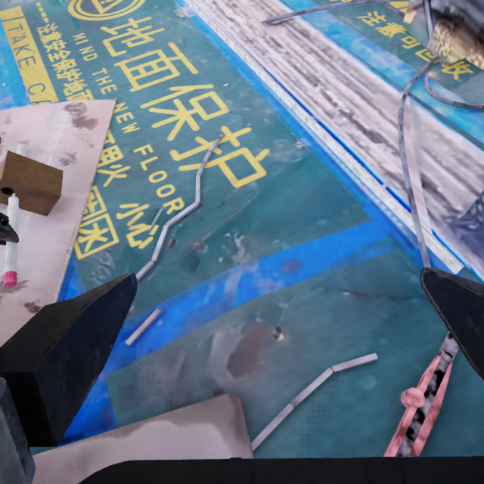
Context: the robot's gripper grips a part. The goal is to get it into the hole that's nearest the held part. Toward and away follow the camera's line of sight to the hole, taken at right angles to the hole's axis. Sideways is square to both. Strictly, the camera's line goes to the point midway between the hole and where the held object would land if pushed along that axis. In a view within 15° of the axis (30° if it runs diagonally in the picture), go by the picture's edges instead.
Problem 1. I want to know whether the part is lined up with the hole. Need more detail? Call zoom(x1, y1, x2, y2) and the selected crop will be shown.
zoom(0, 150, 100, 250)
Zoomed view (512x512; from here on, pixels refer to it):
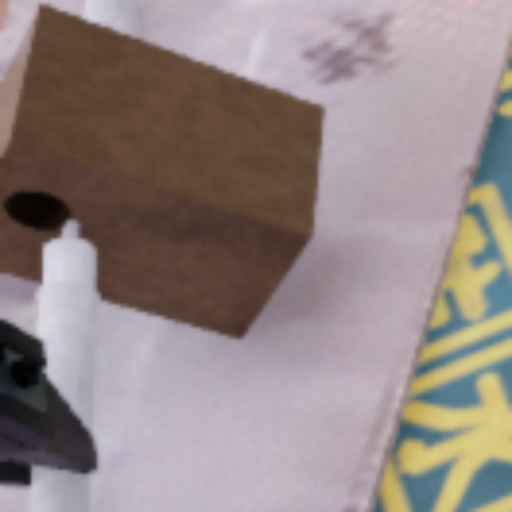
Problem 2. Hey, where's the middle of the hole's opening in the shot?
[38, 210]
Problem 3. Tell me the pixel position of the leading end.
[71, 221]
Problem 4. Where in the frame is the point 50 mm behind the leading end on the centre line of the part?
[64, 407]
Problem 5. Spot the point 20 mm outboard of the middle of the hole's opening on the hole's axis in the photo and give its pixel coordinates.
[23, 279]
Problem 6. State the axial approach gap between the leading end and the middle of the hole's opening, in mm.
4 mm
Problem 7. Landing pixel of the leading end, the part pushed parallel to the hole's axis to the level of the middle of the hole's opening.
[74, 209]
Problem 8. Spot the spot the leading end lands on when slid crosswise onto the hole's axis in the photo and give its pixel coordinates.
[35, 223]
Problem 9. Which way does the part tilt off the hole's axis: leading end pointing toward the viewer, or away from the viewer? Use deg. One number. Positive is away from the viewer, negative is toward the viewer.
-1
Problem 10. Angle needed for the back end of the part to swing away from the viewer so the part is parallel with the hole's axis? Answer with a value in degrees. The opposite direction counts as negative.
-1
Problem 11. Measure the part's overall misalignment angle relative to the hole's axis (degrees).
6°
